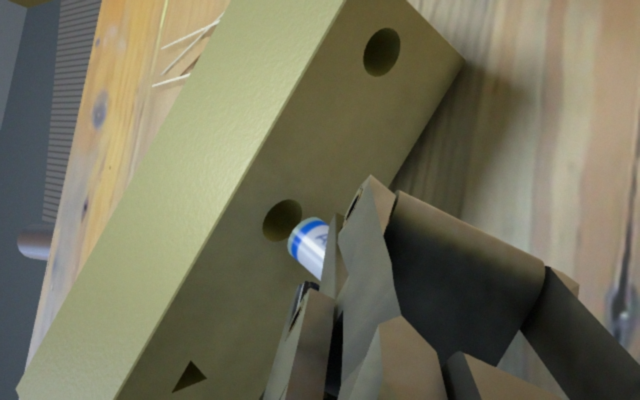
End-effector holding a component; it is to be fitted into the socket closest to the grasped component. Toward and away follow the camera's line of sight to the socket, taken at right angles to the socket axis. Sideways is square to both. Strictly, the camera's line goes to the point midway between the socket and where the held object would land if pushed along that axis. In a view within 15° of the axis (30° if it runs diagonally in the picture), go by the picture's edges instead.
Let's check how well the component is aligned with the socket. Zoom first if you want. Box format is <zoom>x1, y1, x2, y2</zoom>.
<zoom>250, 180, 350, 280</zoom>
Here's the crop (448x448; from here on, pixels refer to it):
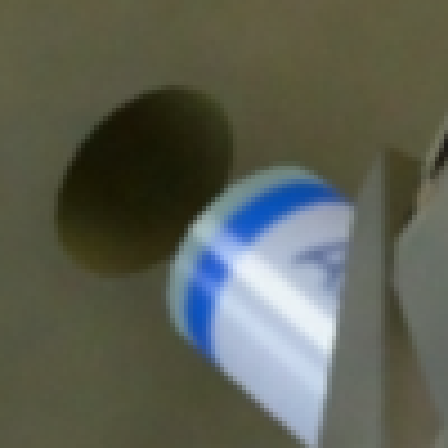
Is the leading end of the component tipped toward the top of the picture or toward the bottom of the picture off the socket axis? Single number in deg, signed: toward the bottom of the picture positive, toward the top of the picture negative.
-0.1
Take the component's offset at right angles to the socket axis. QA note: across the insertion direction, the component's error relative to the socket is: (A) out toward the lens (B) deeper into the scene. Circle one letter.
B
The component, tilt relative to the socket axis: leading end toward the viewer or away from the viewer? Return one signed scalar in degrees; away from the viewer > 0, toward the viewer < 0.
-0.7
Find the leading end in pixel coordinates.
[248, 254]
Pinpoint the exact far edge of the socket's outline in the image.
[201, 228]
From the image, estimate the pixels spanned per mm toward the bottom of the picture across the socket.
14.6
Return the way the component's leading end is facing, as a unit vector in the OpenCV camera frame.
[-0.61, -0.46, 0.65]
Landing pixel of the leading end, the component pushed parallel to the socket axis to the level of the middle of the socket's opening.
[176, 195]
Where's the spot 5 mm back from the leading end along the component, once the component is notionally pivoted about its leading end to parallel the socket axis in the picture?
[292, 290]
